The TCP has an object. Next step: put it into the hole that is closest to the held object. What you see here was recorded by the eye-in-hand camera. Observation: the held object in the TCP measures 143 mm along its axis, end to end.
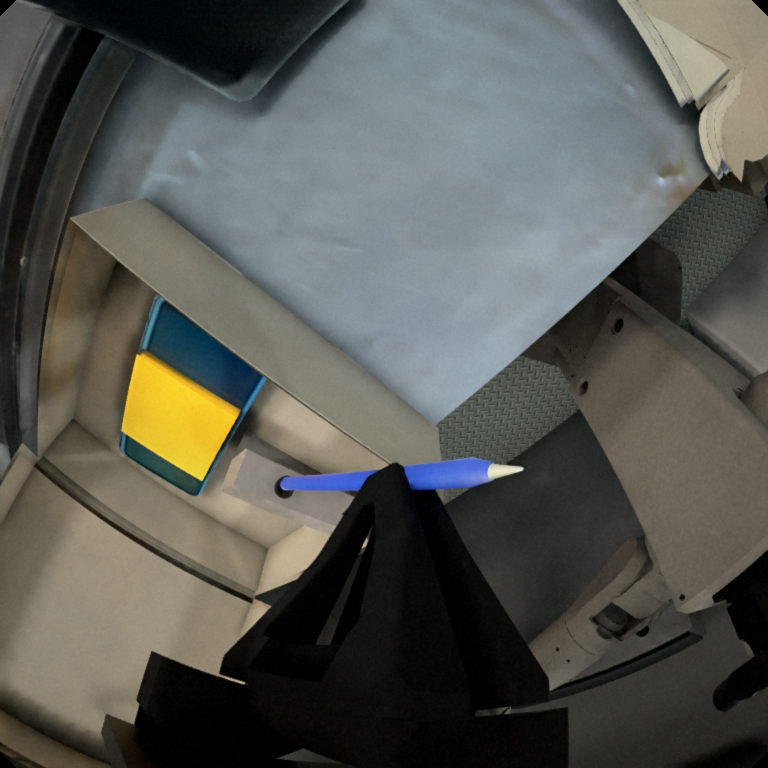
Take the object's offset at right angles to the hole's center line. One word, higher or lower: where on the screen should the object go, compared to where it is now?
lower

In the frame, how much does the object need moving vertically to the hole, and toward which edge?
2 mm, toward the bottom edge

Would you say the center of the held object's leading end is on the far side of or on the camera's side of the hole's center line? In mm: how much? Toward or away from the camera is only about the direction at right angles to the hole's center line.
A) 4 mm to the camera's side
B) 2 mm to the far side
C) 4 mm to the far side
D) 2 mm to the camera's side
A

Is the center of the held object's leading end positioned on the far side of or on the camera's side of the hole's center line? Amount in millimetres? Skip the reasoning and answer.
camera's side, 4 mm

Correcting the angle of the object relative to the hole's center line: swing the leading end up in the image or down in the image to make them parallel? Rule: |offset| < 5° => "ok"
down

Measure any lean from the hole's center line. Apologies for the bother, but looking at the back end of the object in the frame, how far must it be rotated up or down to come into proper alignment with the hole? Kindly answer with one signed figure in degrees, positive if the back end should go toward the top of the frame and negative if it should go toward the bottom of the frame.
+6.7°

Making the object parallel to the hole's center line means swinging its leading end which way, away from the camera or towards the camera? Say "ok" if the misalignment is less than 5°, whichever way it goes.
ok

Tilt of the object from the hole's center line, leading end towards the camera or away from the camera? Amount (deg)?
away, 1.2°
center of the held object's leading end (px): (284,483)
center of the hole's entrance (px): (284,486)
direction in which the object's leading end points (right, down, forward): [-0.61, 0.24, 0.76]
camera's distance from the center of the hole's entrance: 21.5 cm
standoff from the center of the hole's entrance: 10 mm
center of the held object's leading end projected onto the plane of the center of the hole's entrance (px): (278,485)
